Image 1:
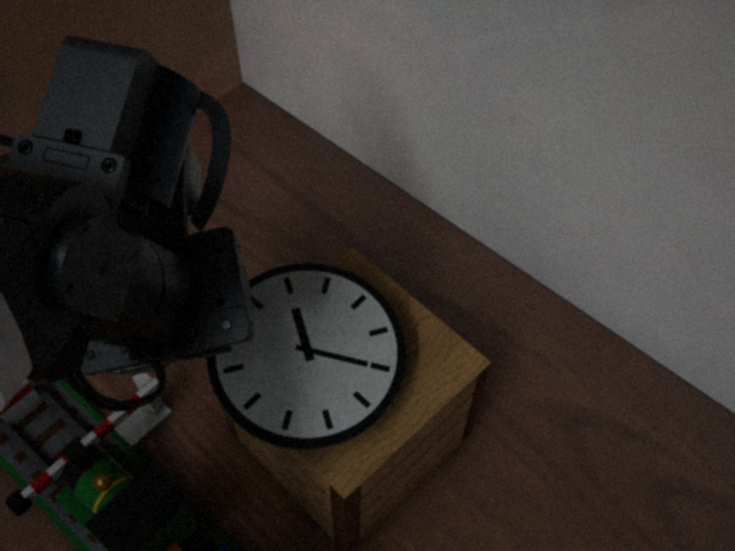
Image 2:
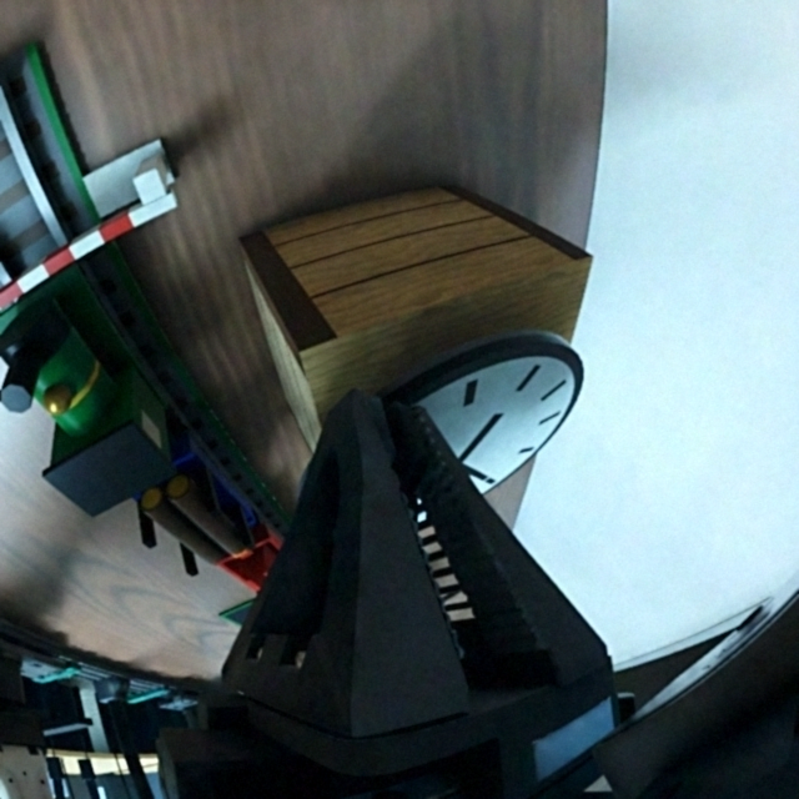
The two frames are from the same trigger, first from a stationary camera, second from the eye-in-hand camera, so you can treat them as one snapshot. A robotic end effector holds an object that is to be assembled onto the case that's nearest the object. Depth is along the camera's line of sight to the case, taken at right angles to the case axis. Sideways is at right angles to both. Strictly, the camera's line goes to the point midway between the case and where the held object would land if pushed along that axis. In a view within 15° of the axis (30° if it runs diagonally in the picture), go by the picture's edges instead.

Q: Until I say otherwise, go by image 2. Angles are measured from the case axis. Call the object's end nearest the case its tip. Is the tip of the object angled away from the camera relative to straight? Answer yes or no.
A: no

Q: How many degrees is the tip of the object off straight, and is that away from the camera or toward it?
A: 5°, toward the camera
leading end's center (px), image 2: (448, 451)
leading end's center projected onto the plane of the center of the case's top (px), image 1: (308, 370)
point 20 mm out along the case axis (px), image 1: (348, 345)
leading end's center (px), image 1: (307, 353)
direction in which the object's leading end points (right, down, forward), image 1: [-0.07, 0.47, 0.88]
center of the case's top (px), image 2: (466, 413)
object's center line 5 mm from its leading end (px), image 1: (307, 350)

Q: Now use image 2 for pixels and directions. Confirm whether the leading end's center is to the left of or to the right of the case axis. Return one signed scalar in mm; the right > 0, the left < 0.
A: -17.3

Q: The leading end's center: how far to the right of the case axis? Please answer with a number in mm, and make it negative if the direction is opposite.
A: -17.3
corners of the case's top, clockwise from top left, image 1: (205, 357), (352, 245), (492, 362), (344, 500)

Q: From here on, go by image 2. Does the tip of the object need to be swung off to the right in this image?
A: No.

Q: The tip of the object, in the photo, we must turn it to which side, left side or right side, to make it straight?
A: left

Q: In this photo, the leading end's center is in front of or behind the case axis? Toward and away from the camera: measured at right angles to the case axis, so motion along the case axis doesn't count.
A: in front

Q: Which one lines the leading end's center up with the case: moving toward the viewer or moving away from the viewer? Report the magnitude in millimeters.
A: 23.7 mm away
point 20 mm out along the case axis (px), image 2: (489, 440)
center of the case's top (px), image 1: (348, 359)
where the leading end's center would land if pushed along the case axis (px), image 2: (421, 416)
